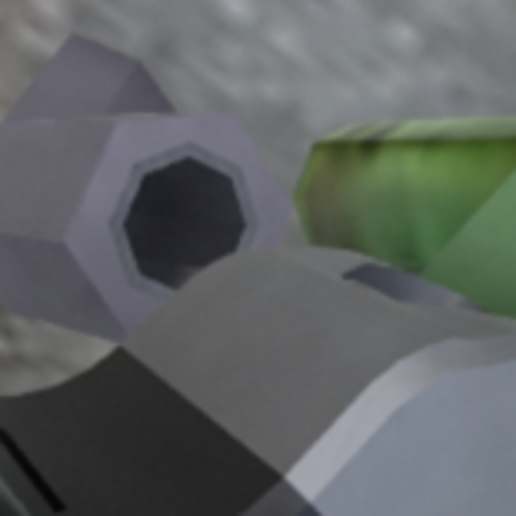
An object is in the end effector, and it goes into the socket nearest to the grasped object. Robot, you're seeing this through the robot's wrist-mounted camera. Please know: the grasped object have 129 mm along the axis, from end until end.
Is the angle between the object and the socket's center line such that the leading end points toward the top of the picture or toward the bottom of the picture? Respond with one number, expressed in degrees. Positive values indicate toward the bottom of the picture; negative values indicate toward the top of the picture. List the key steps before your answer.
Leading end at (342, 197)
10 mm back along its center line: (422, 200)
If it were straight, that would be at (414, 201)
The difference has a component of 1.6 px toward the top of the picture
At about 12.51 px/mm, that's 1.6 / 12.51 = 0.1 mm
Its rear end leans asin(0.1 / 10) = 1° that way, so its leading end points toward the bottom of the picture
Answer: 1

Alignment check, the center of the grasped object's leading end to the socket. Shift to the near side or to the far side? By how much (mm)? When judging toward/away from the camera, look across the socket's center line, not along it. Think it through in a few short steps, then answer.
Leading end at (342, 197), socket at (186, 224)
Gap along the axis ≈ 35.0 mm
Pushed straight in, it lands at (158, 187)
Its miss has a component of 32.1 px to the near side
Scale that way ≈ 8.23 px/mm
Offset = 32.1 / 8.23 = 3.9 mm
Answer: Far side, 3.9 mm

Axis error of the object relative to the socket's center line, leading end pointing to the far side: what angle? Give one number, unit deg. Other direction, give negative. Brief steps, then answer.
Leading end at (342, 197)
10 mm back along its center line: (422, 200)
If it were straight, that would be at (414, 201)
The difference has a component of 7.3 px to the far side
At about 9.7 px/mm, that's 7.3 / 9.7 = 0.8 mm
Its rear end leans asin(0.8 / 10) = 5° that way, so its leading end points to the near side
Answer: -5

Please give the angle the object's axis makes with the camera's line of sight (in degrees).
40°

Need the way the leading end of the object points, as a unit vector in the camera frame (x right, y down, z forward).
[-0.69, 0.05, 0.72]

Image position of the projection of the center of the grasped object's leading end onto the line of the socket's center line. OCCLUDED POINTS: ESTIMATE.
(375, 243)

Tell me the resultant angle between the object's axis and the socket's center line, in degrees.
4°
